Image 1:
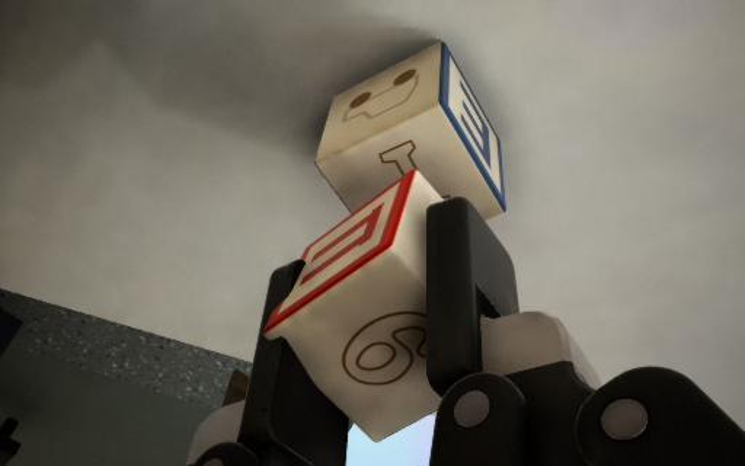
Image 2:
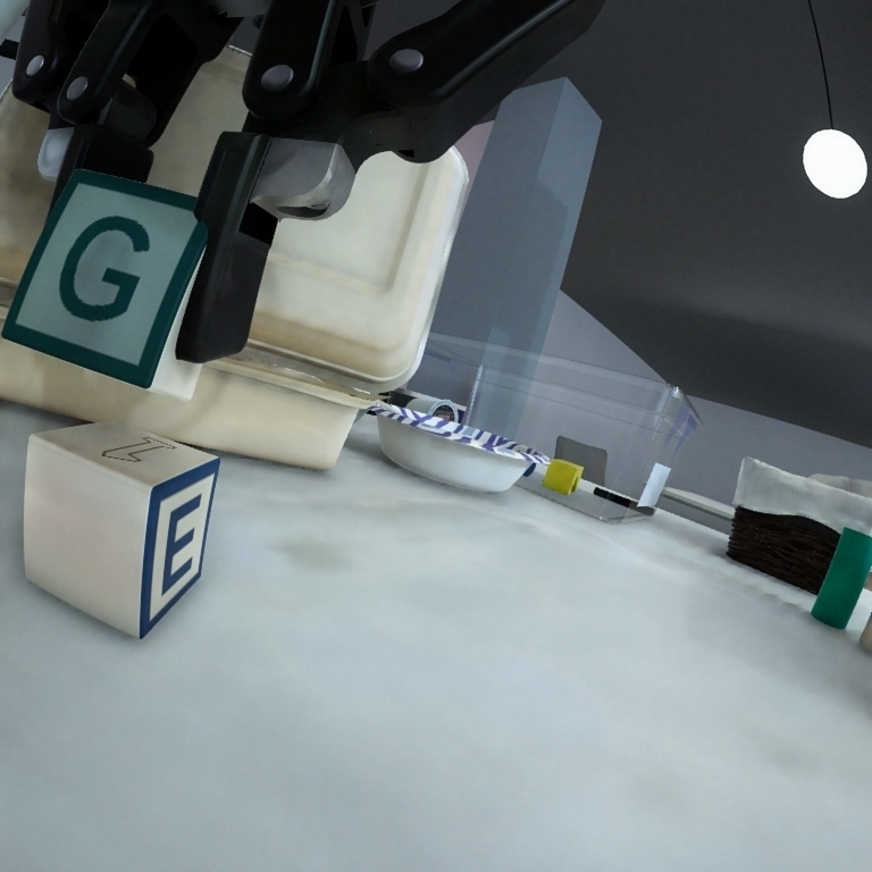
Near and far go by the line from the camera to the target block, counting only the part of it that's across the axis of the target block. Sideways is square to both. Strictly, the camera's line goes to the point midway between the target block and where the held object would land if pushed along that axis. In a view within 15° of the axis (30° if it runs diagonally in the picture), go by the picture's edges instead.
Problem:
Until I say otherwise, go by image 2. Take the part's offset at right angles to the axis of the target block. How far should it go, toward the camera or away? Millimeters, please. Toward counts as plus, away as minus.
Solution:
-3.8 mm
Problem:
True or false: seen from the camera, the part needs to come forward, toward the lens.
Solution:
False
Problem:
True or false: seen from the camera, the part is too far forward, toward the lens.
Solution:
True
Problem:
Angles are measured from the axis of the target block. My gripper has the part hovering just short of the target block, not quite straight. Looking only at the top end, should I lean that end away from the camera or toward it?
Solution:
Toward the camera.
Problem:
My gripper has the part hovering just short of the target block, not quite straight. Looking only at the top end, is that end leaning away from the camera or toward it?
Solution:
Away from the camera.
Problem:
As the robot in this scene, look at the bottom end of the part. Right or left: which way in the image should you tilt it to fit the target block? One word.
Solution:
right
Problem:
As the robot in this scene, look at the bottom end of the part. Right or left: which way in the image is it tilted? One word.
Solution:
left
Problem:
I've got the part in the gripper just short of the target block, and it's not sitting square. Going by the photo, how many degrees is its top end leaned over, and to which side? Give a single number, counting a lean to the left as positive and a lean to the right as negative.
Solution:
-6°
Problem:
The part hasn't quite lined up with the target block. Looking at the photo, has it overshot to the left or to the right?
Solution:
It has overshot to the left.
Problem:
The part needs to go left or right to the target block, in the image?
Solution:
Right
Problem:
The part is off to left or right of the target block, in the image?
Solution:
Left
